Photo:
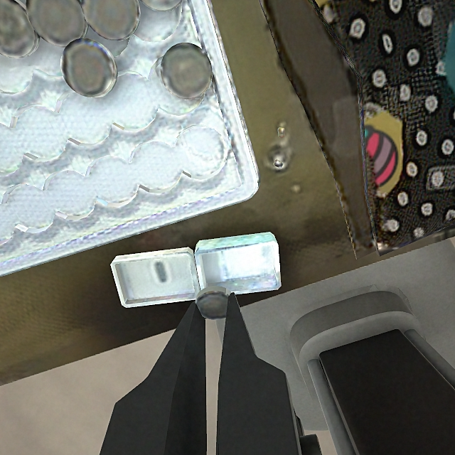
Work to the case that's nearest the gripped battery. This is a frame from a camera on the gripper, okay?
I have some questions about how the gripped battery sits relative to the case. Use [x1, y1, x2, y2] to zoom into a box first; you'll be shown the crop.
[120, 180, 320, 380]
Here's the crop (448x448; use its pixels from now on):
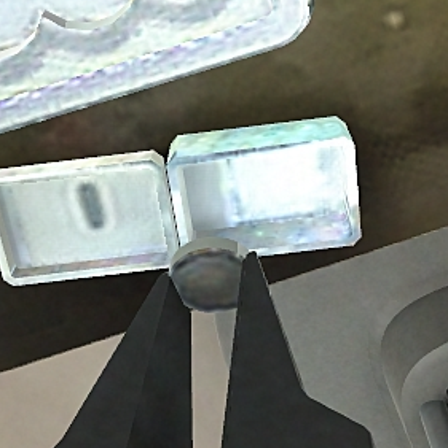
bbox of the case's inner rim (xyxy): [174, 144, 352, 257]
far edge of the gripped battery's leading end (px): (215, 297)
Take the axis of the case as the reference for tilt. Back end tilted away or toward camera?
away
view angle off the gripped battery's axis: 44°
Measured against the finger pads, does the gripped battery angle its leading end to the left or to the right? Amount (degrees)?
0°
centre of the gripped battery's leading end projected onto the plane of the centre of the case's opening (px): (215, 217)
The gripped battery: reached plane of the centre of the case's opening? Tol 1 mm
no
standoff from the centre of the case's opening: 13.1 mm
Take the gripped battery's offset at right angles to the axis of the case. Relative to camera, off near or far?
Far
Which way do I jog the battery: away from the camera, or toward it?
toward
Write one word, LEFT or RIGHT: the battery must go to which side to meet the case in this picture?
RIGHT
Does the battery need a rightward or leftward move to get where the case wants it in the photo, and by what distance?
Rightward, 7.6 mm
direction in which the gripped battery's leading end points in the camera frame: [-0.01, -0.52, 0.85]
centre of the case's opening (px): (265, 202)
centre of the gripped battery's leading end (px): (213, 265)
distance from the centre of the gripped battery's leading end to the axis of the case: 7.9 mm
